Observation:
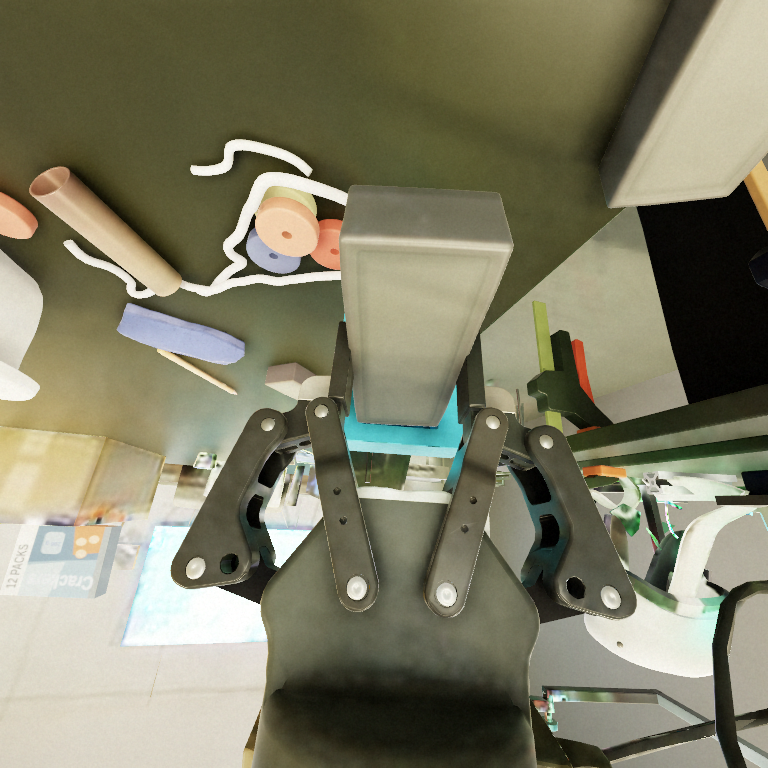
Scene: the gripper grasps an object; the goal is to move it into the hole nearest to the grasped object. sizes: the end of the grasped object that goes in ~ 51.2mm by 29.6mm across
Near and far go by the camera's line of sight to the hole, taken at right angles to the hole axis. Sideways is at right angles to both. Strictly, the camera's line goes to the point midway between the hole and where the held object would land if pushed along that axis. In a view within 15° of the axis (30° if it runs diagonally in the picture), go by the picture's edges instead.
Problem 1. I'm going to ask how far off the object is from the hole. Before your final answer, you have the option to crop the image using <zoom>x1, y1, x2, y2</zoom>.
<zoom>250, 100, 620, 470</zoom>
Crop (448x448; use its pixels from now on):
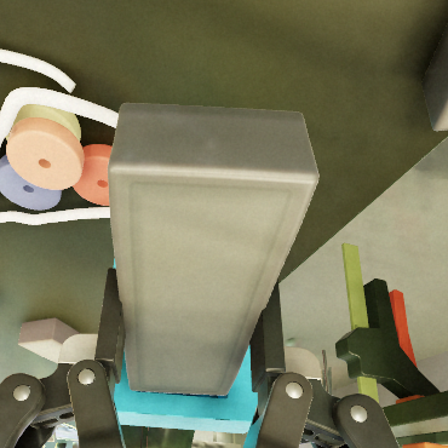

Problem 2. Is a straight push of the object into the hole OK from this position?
No. Tilt the object's rear end 8° right and 8° closer to the camera, pivoting on its leading end. Shift the object 0.8 mm right and 3.5 mm farther from the camera. Then guide it straight in.
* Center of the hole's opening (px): x=181, y=367
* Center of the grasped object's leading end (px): x=179, y=369
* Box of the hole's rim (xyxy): [131, 337, 228, 399]
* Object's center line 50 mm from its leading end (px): x=187, y=313
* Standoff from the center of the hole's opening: 6.6 mm
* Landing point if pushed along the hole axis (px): x=177, y=372
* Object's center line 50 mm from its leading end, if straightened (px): x=195, y=333
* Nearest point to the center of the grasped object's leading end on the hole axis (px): x=183, y=364
